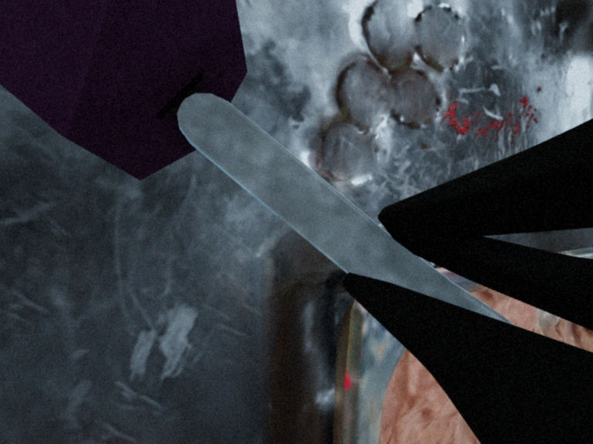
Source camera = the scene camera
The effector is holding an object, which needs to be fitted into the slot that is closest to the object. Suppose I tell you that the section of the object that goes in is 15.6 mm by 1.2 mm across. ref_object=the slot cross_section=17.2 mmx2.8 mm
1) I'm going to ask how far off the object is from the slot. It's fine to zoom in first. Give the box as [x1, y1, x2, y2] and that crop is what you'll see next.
[120, 10, 370, 260]
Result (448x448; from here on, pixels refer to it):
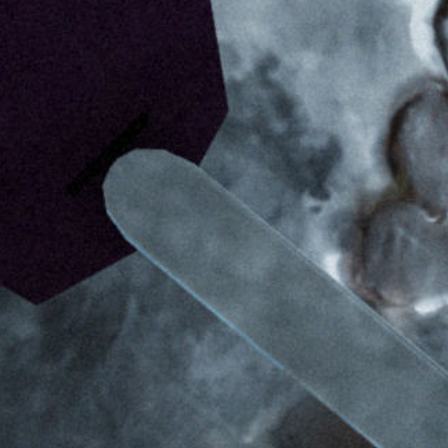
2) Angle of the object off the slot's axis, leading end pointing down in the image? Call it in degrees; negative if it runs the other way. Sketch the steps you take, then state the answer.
Leading end at (116, 164)
50 mm back along its center line: (369, 373)
If it were straight, that would be at (370, 371)
The difference has a component of 2.7 px down in the image
At about 6.77 px/mm, that's 2.7 / 6.77 = 0.4 mm
Its back end leans asin(0.4 / 50) = 0° that way
So: 0
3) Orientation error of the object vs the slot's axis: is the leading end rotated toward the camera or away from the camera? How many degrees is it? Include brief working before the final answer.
If it were straight, the object would be seen about 56° from end-on
It's seen about 55° from end-on
Its back end leans 56 - 55 = 1° toward the camera, so its leading end points away from the camera
So: away, 1 degree
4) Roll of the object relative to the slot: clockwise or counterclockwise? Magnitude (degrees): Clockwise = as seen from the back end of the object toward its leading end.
counterclockwise, 5 degrees
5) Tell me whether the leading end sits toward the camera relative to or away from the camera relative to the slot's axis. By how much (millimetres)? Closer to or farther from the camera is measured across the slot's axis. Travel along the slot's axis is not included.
away, 2.1 mm
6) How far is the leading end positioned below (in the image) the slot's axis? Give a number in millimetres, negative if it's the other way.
0.6
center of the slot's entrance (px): (108, 154)
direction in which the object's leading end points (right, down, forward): [-0.77, -0.64, 0.05]
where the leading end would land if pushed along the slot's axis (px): (114, 163)
